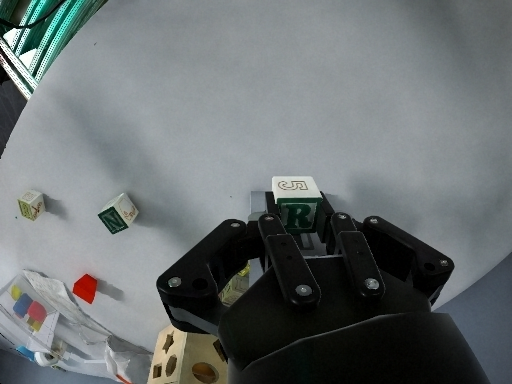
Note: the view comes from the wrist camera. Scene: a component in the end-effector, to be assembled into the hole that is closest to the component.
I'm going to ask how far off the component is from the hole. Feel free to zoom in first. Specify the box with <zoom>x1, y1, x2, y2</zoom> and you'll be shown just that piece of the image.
<zoom>250, 170, 350, 270</zoom>
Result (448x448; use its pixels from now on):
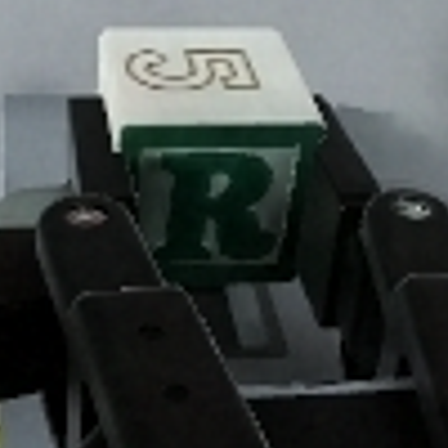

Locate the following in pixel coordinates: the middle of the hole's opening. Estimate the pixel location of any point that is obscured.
[165, 288]

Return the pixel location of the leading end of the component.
[189, 229]

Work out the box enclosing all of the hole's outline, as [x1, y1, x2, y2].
[70, 234, 270, 348]

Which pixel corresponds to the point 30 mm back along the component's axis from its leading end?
[206, 72]

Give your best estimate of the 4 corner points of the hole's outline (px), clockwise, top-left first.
[70, 234], [237, 235], [270, 346], [80, 348]

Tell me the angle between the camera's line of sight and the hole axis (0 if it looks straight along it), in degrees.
52°

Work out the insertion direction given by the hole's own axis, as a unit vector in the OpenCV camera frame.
[-0.03, 0.88, 0.48]

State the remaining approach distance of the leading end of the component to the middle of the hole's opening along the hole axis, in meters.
0.0116 m

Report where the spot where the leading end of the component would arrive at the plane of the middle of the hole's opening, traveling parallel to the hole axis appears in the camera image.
[182, 284]

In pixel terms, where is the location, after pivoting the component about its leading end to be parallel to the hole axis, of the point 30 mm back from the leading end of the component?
[210, 70]

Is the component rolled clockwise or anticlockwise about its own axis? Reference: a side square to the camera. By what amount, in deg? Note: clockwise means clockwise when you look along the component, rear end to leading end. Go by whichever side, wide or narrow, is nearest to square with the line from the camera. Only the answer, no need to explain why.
Anticlockwise, 12°

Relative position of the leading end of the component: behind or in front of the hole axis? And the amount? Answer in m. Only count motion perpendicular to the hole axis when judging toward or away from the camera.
Behind, 0.0017 m

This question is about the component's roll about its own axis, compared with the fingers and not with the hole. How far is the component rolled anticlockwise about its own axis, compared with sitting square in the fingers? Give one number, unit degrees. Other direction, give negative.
0

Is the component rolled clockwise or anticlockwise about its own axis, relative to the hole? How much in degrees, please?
0°

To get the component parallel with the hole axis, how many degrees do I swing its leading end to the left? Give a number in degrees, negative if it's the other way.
+1
